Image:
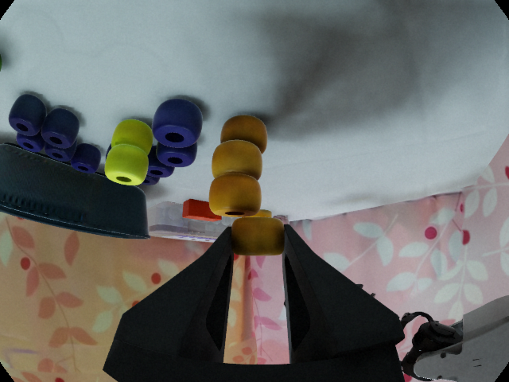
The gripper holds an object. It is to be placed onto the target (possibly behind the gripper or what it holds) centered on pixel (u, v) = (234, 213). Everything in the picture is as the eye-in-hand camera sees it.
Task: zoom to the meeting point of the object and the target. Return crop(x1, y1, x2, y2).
crop(180, 160, 340, 320)
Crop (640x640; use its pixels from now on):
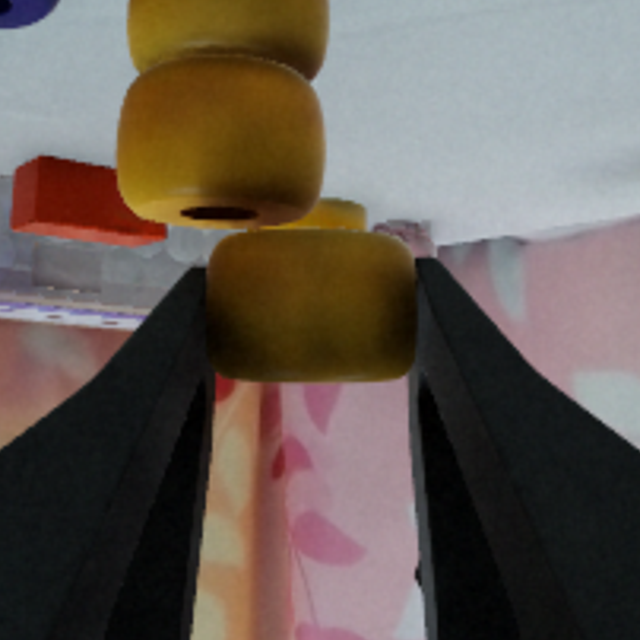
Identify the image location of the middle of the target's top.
x=219, y=215
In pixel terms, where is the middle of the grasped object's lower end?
x=312, y=238
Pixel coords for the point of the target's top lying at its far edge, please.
x=224, y=231
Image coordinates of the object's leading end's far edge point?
x=307, y=249
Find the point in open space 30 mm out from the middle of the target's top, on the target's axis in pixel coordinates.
x=216, y=441
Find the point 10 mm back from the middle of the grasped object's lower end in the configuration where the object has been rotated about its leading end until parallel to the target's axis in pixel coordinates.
x=313, y=314
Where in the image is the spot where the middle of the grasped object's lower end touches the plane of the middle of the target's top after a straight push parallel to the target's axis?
x=312, y=214
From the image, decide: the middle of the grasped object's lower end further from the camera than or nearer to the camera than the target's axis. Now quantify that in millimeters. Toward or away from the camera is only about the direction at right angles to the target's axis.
0.8 mm nearer
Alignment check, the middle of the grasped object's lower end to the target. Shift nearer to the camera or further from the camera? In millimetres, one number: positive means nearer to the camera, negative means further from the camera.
-0.8
